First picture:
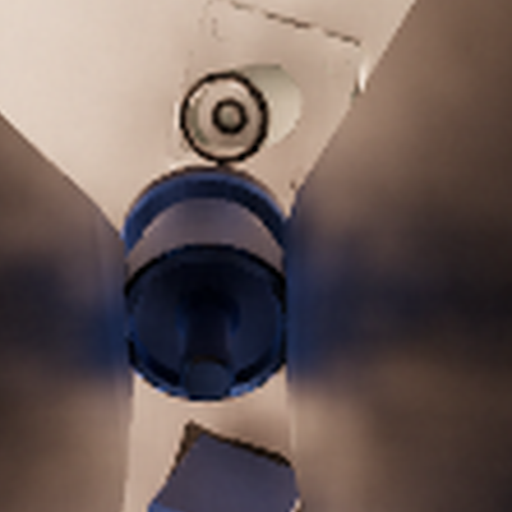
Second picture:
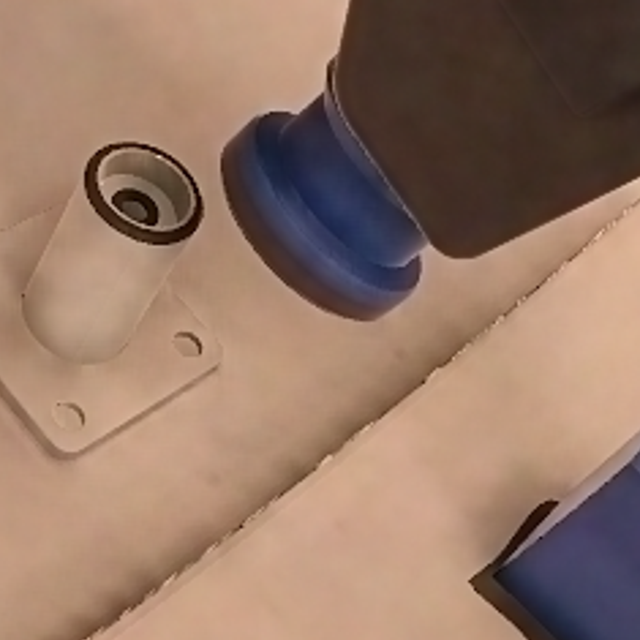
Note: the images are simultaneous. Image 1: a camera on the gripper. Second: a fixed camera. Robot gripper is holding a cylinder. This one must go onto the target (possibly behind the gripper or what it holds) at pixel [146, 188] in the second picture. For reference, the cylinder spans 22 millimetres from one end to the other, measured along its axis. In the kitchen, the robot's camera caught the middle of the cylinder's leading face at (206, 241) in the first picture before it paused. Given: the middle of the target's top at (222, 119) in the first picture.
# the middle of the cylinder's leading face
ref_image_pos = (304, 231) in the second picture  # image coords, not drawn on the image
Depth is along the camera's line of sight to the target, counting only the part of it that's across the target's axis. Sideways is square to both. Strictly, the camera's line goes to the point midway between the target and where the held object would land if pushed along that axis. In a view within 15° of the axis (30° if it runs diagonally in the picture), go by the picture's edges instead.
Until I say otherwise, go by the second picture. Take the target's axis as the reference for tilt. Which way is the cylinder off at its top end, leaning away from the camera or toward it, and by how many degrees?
Away from the camera, 15°

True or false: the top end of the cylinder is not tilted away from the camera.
False

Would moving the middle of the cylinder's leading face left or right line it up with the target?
Left

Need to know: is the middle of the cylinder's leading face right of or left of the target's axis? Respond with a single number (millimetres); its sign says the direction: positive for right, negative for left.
+9.9
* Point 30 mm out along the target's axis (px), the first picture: (96, 170)
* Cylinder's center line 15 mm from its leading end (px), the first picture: (206, 326)
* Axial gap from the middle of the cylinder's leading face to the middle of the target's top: 5.2 mm
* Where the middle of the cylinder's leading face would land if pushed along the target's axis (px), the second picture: (270, 278)
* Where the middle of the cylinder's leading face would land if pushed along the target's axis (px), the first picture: (222, 228)

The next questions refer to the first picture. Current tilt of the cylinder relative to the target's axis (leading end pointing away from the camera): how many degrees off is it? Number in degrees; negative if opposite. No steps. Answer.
+8

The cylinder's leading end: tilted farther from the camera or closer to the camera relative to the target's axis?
Farther
